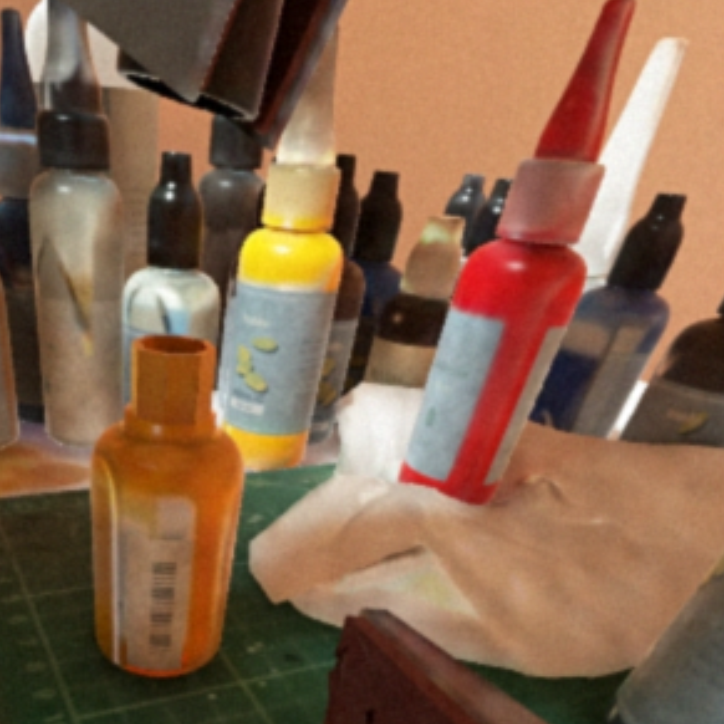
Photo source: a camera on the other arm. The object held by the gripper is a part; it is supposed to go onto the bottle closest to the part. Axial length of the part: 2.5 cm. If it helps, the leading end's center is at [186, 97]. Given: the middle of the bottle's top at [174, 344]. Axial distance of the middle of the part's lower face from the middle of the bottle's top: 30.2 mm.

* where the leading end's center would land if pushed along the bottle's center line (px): [173, 354]
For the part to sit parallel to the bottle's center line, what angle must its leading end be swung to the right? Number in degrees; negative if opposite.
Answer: 10
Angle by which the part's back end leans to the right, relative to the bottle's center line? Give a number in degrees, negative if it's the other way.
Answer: 10
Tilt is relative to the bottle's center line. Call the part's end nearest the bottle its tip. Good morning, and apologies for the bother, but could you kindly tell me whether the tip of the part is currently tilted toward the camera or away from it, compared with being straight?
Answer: Toward
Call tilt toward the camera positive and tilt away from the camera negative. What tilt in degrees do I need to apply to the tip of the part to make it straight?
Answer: -4°
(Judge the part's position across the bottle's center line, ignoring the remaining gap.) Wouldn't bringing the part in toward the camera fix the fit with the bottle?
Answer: No
